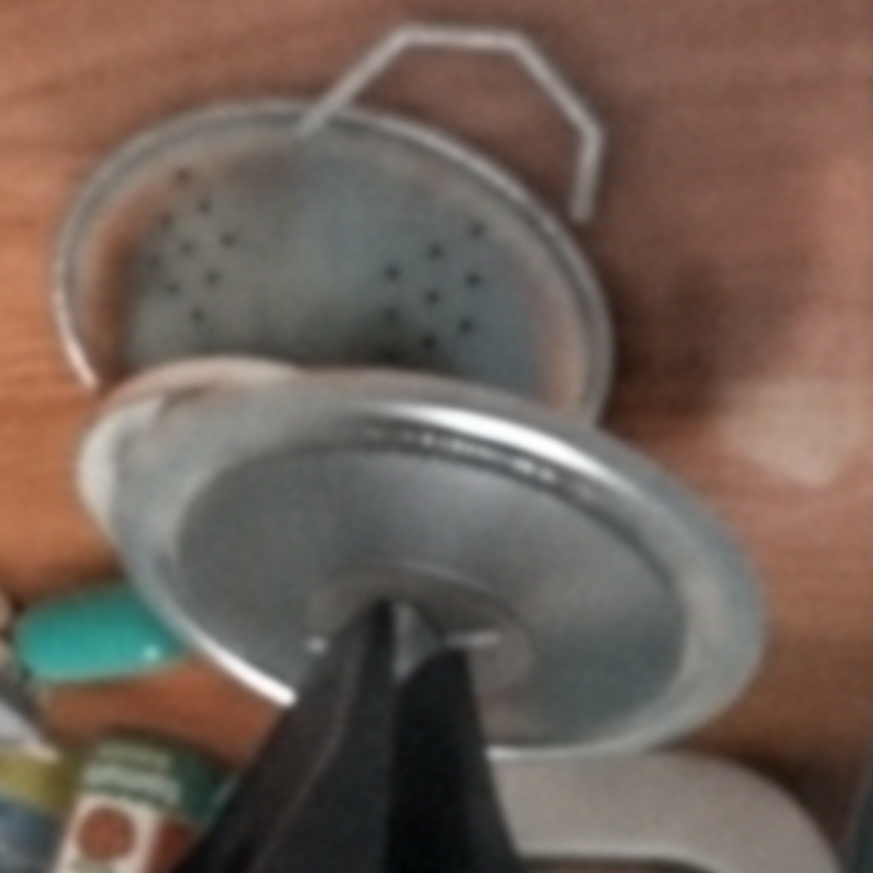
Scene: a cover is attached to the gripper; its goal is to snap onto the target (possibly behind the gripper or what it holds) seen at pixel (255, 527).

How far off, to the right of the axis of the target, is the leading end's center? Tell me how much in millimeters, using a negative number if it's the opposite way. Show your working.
Leading end at x=425, y=614, target at x=255, y=527
Gap along the axis ≈ 7.3 mm
Pushed straight on, it lands at x=433, y=575
Its miss has a component of 184.9 px to the right
Scale that way ≈ 6.32 px/mm
Offset = 184.9 / 6.32 = 29.3 mm
=> 29.3

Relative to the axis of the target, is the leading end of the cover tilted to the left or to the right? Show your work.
Leading end at x=425, y=614
10 mm back along its center line: x=411, y=670
If it were straight, that would be at x=413, y=671
The difference has a component of 2.8 px to the left
At about 6.67 px/mm, that's 2.8 / 6.67 = 0.4 mm
Its rear end leans asin(0.4 / 10) = 2° that way, so its leading end points to the right
=> Right
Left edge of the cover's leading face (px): x=113, y=515
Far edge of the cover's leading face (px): x=371, y=730
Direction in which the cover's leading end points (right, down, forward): [0.21, -0.79, 0.58]
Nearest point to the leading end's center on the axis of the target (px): x=242, y=565
